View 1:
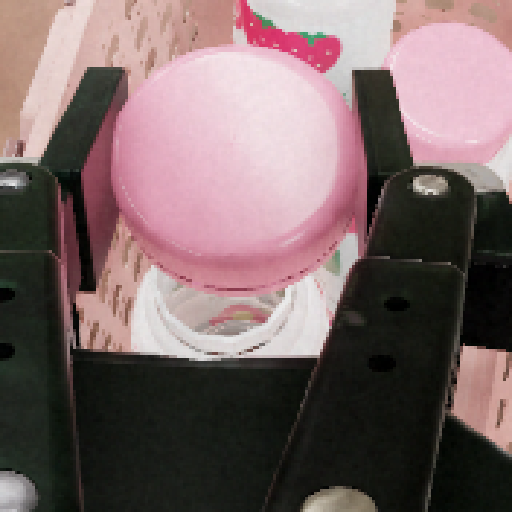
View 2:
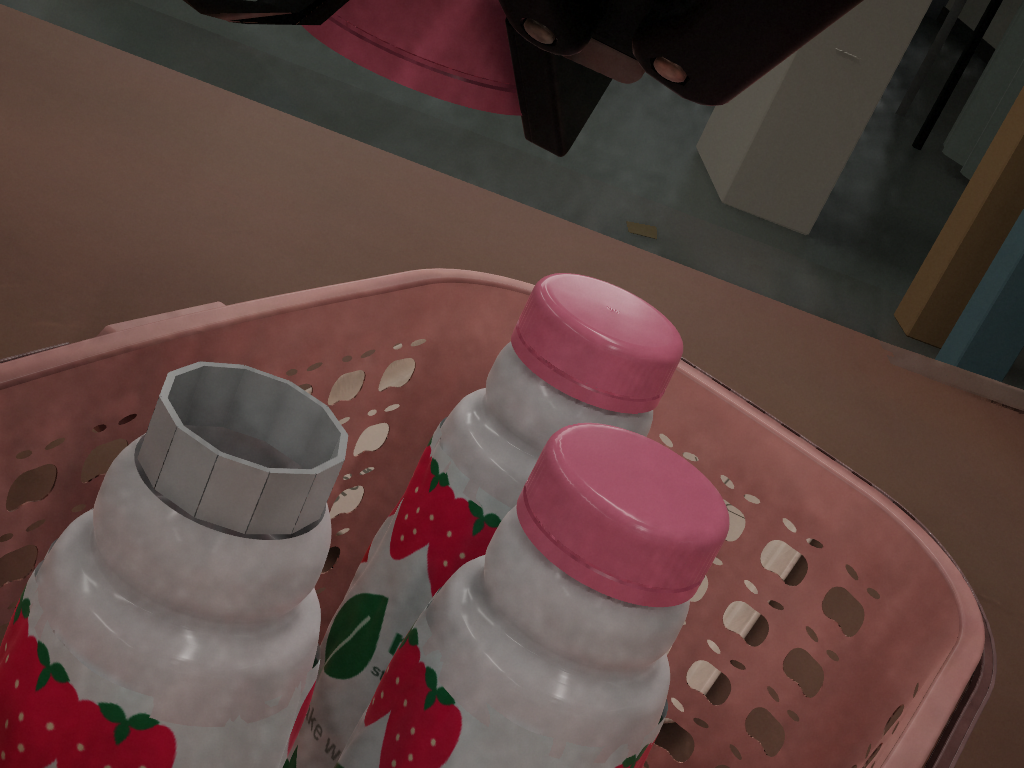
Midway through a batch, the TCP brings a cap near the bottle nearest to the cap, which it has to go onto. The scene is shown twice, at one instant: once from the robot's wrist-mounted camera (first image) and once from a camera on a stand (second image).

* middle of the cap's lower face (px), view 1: (238, 185)
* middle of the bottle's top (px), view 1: (222, 274)
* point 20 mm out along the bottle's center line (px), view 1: (217, 249)
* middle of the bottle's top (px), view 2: (256, 415)
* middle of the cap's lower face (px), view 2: (420, 56)
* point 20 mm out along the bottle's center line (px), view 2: (293, 318)
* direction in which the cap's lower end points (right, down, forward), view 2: [-0.37, 0.84, 0.39]
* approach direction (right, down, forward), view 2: [-0.38, 0.83, 0.41]
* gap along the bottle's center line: 72.4 mm
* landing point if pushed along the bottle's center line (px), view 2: (268, 444)
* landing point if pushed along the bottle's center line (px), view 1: (248, 299)

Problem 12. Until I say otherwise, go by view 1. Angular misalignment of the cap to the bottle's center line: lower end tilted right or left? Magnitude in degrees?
right, 1°

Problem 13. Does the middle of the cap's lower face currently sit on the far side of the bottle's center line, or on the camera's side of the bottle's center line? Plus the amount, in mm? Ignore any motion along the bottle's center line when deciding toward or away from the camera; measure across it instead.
camera's side, 6.9 mm

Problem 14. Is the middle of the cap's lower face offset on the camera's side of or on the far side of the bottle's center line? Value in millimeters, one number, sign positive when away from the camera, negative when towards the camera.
-6.9

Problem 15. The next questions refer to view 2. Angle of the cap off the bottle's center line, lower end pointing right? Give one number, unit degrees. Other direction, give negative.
1

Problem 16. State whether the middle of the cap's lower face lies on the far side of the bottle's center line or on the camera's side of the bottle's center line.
camera's side
